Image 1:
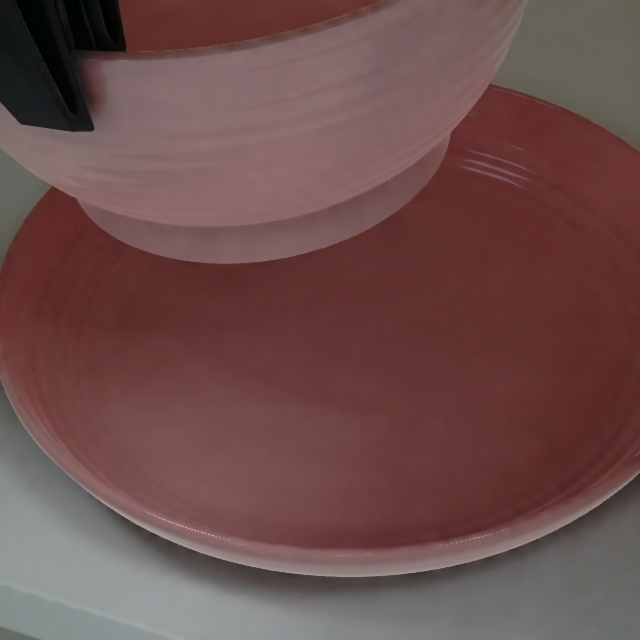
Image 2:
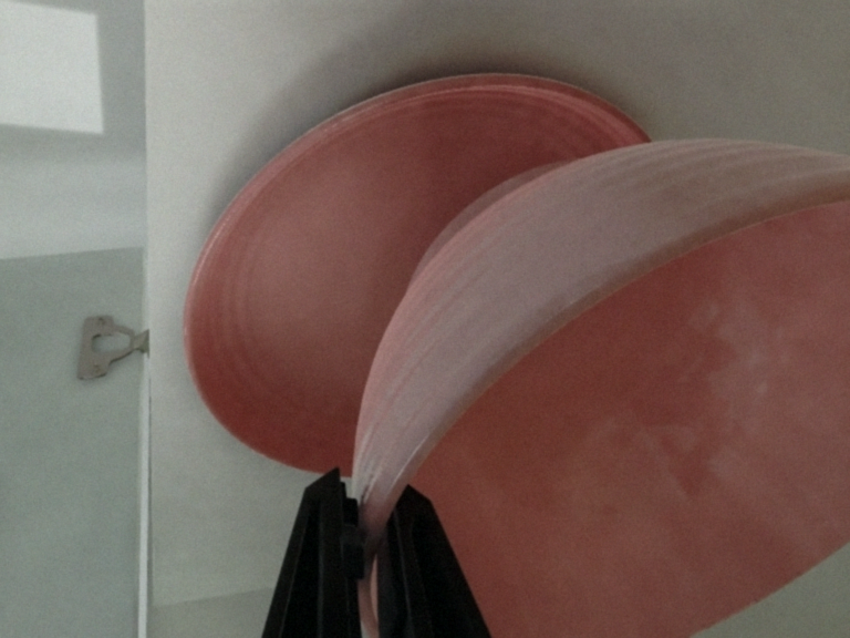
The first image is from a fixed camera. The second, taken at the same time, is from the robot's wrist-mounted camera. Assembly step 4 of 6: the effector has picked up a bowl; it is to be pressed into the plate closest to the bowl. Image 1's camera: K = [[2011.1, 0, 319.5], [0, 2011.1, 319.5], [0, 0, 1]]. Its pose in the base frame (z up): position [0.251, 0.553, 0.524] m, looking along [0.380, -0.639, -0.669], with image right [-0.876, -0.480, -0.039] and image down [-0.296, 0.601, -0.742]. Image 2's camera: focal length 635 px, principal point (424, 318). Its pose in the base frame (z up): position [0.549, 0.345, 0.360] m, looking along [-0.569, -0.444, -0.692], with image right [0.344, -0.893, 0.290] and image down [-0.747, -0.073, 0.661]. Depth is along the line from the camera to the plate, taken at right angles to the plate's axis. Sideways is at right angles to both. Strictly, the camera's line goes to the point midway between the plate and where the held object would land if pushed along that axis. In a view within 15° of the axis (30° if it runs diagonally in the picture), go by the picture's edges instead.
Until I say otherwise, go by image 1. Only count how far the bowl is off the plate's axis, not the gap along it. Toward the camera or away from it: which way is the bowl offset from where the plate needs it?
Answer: Away
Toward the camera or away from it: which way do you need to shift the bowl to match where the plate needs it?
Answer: Toward
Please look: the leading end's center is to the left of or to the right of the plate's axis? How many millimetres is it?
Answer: left, 21 mm
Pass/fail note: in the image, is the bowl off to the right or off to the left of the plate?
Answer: Off to the left
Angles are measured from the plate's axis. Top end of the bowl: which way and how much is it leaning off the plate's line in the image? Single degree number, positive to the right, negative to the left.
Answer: -5°
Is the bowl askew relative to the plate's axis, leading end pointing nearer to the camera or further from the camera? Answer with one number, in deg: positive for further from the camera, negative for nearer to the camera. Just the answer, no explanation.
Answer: -1
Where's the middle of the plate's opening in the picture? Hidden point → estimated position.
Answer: (356, 280)
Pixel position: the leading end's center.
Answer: (259, 141)
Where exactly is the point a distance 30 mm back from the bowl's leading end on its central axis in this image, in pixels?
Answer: (240, 36)
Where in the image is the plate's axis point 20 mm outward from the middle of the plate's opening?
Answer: (353, 214)
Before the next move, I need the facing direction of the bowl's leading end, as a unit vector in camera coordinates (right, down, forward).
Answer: [0.12, 0.74, 0.66]
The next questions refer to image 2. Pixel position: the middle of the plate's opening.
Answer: (451, 326)
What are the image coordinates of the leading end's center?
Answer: (547, 302)
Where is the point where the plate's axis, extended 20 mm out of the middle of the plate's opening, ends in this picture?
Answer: (470, 368)
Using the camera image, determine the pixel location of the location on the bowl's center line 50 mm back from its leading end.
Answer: (637, 423)
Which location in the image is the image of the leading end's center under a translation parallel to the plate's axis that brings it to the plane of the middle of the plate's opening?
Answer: (517, 257)
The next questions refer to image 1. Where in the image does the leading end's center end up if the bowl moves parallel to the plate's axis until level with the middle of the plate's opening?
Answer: (265, 215)
